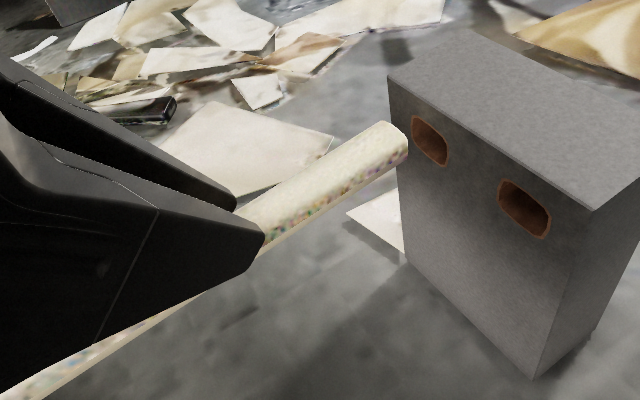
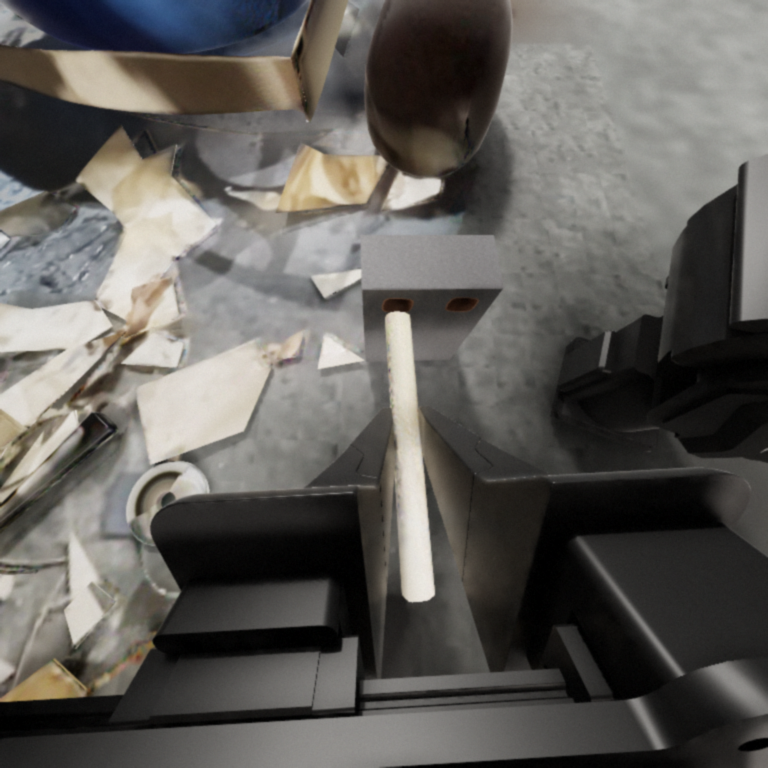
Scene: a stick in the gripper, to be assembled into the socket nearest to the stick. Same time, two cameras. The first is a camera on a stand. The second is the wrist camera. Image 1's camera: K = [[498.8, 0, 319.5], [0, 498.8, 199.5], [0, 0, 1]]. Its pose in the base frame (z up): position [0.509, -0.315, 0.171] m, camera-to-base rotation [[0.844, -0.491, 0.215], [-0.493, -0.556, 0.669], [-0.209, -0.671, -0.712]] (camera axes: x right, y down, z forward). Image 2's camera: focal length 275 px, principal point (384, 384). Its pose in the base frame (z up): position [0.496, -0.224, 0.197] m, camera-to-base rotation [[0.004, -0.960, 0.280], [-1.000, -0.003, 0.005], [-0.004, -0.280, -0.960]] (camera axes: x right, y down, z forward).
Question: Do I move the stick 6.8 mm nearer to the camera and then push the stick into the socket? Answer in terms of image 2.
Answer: Not yet. That move goes the wrong way. Shift the stick 6.8 mm further from the camera. Then guide it straight in.
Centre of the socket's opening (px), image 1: (429, 141)
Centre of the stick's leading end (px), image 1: (397, 137)
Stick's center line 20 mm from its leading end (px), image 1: (335, 176)
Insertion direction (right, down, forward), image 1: [0.82, -0.52, 0.25]
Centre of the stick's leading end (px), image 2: (397, 315)
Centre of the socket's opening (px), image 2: (397, 305)
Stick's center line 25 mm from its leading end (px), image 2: (400, 366)
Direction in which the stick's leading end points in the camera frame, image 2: [-0.05, -0.96, 0.27]
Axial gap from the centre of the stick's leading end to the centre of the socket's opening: 9.3 mm
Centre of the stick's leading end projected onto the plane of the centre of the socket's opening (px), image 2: (395, 297)
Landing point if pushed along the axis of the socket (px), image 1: (425, 120)
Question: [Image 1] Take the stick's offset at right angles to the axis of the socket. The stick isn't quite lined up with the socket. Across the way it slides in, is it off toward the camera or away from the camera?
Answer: toward
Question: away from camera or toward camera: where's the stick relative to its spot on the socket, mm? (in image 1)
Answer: toward camera, 4.3 mm
